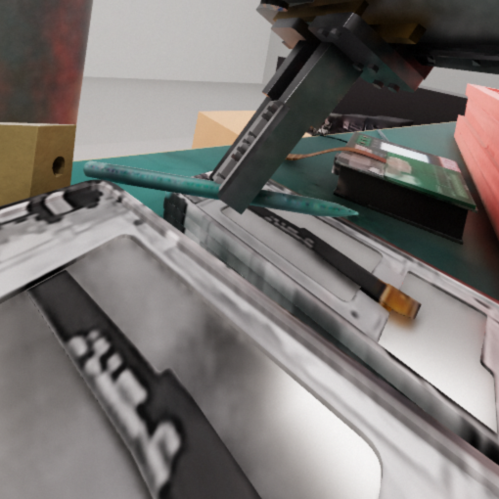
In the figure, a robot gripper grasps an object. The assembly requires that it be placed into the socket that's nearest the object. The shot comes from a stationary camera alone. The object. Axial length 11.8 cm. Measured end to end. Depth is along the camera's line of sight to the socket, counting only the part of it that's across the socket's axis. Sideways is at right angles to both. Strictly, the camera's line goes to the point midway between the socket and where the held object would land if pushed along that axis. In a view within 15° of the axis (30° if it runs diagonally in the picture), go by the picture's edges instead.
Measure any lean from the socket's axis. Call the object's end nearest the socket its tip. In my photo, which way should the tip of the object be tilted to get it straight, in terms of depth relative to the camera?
Away from the camera

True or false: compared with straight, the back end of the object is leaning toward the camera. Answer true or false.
false

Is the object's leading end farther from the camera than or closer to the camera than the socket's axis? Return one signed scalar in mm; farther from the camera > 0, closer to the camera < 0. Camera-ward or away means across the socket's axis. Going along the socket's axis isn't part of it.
4.8

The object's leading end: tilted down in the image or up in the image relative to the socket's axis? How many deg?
5° up

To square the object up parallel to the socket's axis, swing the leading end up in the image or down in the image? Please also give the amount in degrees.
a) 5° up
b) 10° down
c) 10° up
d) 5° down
d

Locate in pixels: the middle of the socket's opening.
[59, 166]

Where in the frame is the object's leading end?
[85, 168]

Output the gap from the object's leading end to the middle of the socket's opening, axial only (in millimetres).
10.2

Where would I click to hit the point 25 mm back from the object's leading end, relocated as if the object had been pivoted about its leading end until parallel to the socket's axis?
[135, 172]

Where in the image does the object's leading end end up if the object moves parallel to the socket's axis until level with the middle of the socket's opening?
[66, 166]
